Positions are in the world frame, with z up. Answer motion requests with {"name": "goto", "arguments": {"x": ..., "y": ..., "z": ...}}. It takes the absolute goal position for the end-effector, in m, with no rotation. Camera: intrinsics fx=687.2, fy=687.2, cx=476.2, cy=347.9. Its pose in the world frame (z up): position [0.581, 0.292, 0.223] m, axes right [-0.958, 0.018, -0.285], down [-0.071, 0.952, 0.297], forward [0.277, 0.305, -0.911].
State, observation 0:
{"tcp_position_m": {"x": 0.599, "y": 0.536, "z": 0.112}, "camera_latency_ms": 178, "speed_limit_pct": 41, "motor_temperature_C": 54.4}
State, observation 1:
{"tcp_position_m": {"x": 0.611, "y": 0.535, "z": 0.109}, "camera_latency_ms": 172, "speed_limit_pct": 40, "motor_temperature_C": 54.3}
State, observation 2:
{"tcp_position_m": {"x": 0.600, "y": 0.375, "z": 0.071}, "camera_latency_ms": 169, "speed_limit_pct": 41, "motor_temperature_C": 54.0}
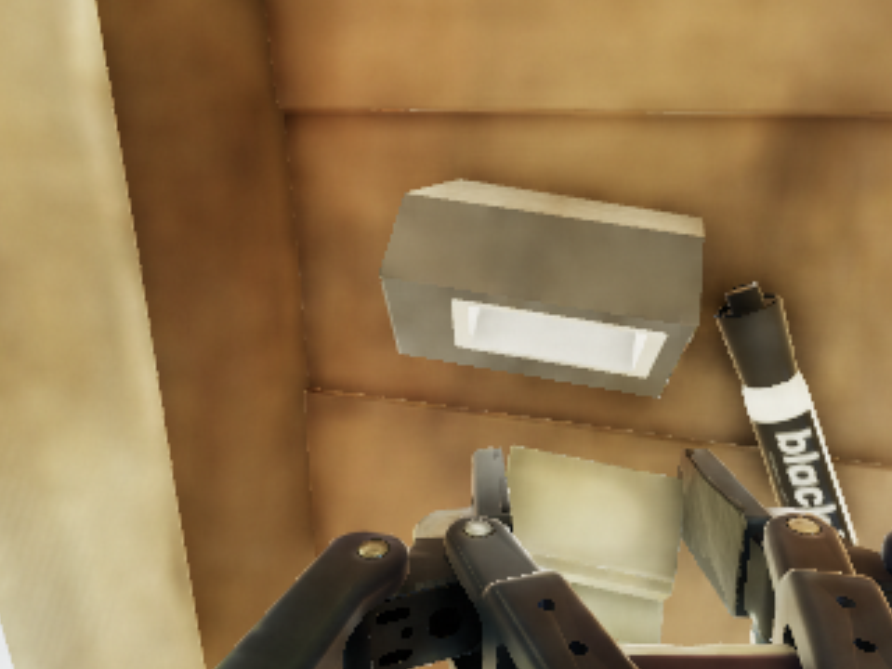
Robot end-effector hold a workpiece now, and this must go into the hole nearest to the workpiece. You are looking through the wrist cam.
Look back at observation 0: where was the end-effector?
{"x": 0.599, "y": 0.536, "z": 0.112}
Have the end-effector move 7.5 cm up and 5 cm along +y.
{"name": "goto", "arguments": {"x": 0.600, "y": 0.425, "z": 0.146}}
